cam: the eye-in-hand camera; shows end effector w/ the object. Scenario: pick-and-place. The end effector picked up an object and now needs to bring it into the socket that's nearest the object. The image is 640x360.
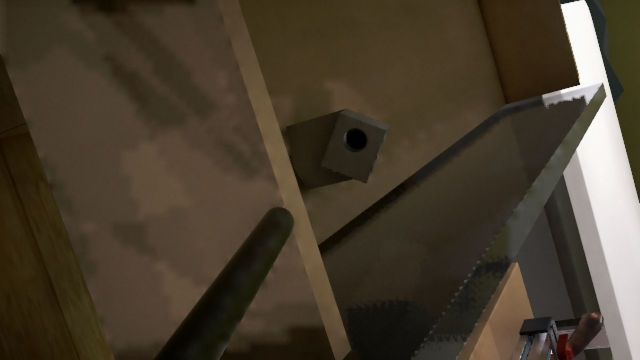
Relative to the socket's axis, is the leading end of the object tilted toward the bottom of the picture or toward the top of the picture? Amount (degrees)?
Up, 1°
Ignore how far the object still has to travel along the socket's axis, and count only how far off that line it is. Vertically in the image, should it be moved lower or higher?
Higher
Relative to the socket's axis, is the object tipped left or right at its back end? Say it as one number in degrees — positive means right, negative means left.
3
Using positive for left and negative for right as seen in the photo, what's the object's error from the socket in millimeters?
+1.8 mm
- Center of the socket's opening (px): (355, 140)
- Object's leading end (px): (278, 222)
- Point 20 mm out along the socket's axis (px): (350, 145)
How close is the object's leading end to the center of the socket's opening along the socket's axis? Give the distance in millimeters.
Can't tell exactly from nearly end-on: about 153 to 192 mm. A side view would settle it.
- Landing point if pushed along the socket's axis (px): (351, 144)
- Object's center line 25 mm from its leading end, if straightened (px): (257, 245)
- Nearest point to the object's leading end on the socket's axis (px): (284, 214)
